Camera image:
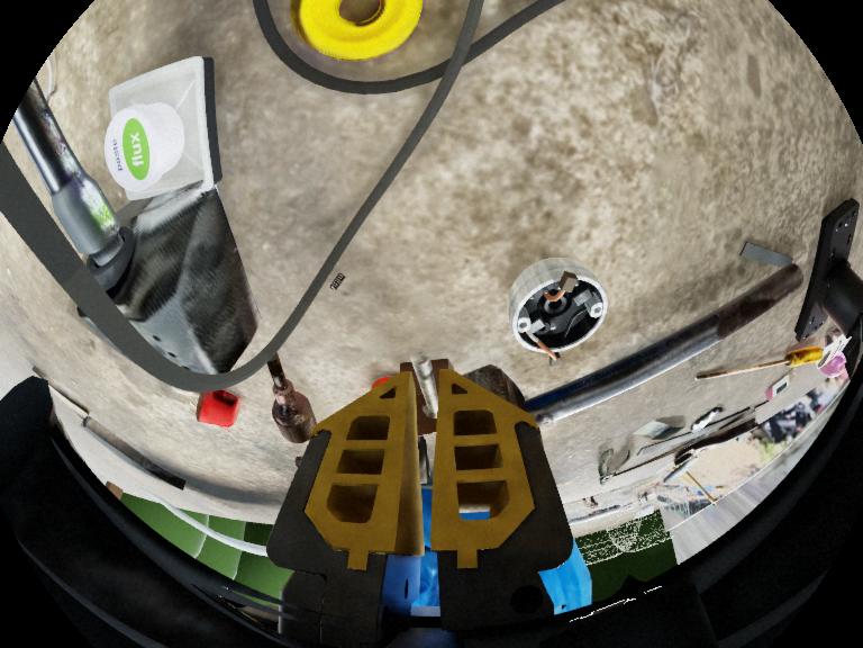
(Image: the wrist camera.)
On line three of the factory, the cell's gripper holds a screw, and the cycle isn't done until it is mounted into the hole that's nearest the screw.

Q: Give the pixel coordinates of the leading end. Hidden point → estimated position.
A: [435, 410]

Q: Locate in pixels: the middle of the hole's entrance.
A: [434, 408]

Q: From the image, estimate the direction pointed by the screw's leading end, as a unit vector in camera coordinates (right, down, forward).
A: [0.07, 0.48, 0.88]

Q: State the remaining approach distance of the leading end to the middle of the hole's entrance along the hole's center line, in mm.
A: Unclear when looking along the axis: about 16 to 34 mm. A side view would settle it.

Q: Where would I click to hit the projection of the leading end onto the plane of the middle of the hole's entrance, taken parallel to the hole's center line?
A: [435, 412]

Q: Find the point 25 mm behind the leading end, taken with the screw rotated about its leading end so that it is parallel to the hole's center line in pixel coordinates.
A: [434, 408]

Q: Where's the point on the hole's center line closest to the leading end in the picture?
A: [433, 406]

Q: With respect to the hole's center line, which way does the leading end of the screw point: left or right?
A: right

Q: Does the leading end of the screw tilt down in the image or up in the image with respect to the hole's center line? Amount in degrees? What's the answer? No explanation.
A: 11° down

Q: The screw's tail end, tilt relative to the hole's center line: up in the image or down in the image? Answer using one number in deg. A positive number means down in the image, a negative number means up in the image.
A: -11

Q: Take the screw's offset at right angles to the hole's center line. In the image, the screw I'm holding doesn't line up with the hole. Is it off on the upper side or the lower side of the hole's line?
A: lower

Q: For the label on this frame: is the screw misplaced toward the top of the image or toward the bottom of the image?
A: Bottom
